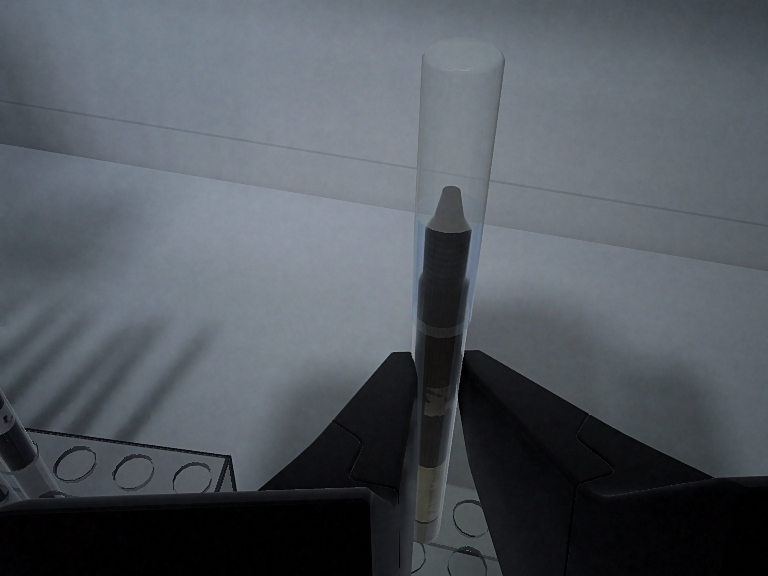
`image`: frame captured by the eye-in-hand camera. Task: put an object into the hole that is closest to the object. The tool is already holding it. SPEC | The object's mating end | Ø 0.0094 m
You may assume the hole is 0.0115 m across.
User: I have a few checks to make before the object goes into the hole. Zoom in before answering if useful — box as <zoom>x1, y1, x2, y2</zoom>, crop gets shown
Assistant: <zoom>310, 406, 480, 576</zoom>
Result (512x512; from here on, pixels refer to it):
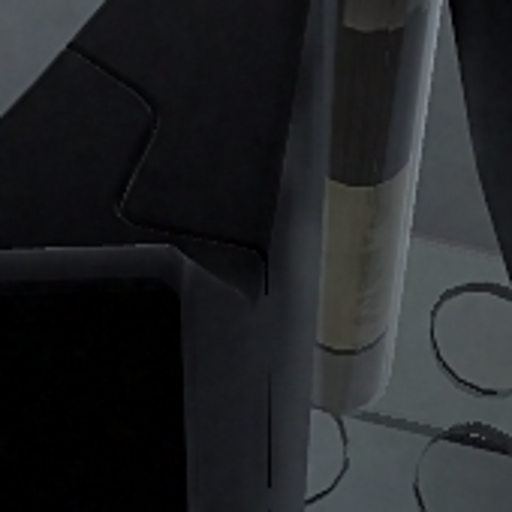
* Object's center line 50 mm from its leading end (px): (364, 70)
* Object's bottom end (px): (338, 365)
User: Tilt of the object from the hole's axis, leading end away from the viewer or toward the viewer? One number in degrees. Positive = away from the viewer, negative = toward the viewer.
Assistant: 2
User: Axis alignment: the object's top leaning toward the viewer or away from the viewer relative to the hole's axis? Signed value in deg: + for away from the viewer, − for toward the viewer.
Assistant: -2
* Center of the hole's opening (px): (289, 440)
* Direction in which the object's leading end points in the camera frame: [0.01, 0.72, 0.70]
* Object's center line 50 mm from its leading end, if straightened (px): (427, 63)
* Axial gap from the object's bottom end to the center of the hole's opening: 18 mm
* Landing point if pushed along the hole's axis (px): (315, 446)
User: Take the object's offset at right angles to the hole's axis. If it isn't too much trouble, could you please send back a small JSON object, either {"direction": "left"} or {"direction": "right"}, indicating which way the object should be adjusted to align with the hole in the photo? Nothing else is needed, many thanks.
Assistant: {"direction": "left"}
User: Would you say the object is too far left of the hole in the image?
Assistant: No
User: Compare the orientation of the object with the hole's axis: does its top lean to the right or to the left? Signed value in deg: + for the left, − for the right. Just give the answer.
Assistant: 5
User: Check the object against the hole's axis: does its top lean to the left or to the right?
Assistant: Left
